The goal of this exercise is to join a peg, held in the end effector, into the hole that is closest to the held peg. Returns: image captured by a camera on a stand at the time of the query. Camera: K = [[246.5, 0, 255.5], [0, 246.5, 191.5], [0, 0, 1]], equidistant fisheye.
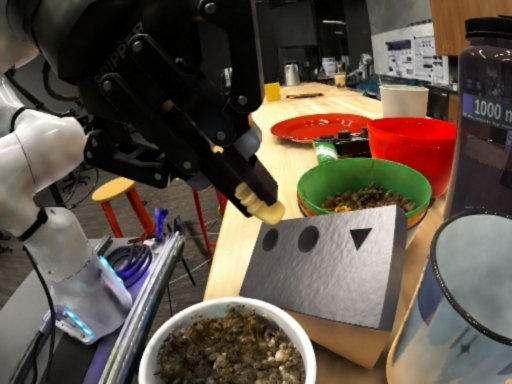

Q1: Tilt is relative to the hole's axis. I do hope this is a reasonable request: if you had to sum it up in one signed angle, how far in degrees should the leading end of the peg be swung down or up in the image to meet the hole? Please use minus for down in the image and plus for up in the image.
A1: +3.3°

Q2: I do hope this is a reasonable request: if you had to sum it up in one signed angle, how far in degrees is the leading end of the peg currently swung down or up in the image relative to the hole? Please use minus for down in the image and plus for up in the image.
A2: -3.3°

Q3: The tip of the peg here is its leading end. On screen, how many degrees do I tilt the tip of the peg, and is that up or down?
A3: 3.3°, up

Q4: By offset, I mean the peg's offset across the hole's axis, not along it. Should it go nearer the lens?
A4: Yes

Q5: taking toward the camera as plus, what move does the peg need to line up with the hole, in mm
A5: +8.1 mm

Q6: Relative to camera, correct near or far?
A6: Near

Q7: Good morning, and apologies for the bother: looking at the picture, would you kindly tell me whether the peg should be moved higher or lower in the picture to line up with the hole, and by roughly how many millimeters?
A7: Lower, by 3.0 mm

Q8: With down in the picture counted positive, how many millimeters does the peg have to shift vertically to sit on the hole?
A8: 3.0 mm

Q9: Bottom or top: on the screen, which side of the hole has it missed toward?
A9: top
